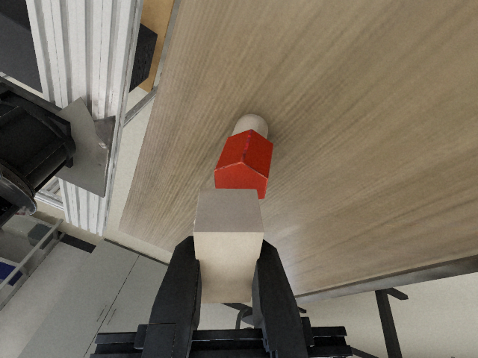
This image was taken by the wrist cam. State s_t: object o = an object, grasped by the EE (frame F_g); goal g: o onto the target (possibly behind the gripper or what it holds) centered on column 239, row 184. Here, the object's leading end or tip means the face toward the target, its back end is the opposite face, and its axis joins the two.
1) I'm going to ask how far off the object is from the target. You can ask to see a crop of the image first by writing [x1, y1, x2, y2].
[140, 80, 350, 290]
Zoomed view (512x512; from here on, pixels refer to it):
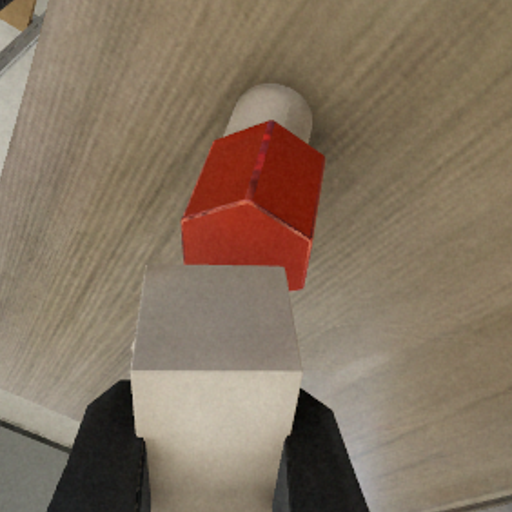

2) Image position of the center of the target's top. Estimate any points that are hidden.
(243, 255)

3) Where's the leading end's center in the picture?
(211, 363)

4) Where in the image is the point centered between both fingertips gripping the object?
(212, 405)

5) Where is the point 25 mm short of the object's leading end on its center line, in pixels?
(212, 455)

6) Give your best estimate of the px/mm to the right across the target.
3.3

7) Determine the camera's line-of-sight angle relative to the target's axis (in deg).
49°

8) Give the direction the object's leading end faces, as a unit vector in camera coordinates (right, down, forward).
[-0.05, -0.59, 0.80]

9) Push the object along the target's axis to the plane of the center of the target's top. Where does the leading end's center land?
(243, 249)

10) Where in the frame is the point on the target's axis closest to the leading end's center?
(212, 368)

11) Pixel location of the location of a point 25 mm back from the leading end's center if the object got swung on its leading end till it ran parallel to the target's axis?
(183, 463)

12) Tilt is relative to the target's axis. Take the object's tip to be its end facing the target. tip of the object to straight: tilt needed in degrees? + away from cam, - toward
-13°

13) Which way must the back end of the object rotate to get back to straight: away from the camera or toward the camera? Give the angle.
Away from the camera, 13°

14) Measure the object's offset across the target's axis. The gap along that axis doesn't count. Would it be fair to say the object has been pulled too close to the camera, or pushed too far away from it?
pulled

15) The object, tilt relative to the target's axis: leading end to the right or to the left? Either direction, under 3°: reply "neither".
left

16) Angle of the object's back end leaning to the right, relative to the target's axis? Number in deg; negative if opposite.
12

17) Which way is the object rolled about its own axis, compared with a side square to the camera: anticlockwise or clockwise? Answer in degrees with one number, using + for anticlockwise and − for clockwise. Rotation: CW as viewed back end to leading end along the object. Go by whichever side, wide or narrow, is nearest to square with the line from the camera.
-2

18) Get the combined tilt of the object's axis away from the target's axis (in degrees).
18°
